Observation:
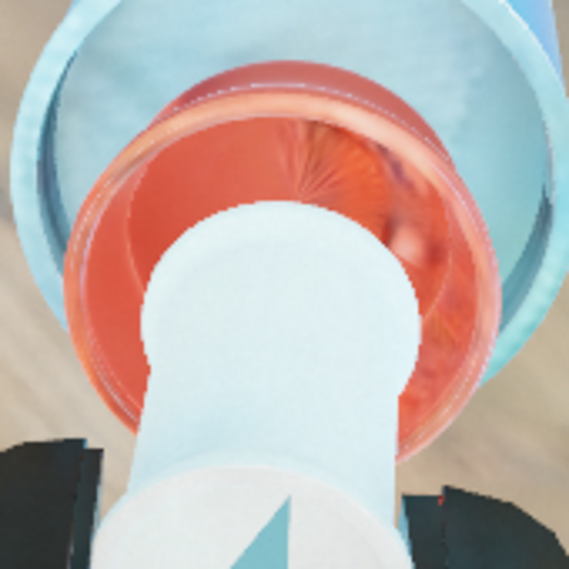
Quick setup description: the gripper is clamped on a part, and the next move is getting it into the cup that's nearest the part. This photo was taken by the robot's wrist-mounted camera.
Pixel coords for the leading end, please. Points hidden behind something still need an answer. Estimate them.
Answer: [281, 322]
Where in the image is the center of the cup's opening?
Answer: [279, 303]
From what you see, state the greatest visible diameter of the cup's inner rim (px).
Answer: 398 px
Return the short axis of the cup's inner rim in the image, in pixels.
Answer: 355 px
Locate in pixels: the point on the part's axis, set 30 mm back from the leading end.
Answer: [262, 483]
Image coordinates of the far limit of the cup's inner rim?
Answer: [254, 475]
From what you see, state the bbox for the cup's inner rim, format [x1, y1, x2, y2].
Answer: [82, 118, 479, 476]
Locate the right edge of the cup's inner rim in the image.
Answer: [477, 332]
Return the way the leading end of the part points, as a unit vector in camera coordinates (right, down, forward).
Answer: [0.08, -0.43, 0.90]
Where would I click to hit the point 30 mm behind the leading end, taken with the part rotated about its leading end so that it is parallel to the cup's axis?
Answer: [260, 464]
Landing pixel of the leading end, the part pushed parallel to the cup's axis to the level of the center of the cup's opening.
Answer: [283, 302]
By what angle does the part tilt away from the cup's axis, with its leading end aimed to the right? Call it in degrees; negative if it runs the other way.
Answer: -1
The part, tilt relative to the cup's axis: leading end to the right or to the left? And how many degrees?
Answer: Left, 1 deg
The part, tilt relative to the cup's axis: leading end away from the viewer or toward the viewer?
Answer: Toward
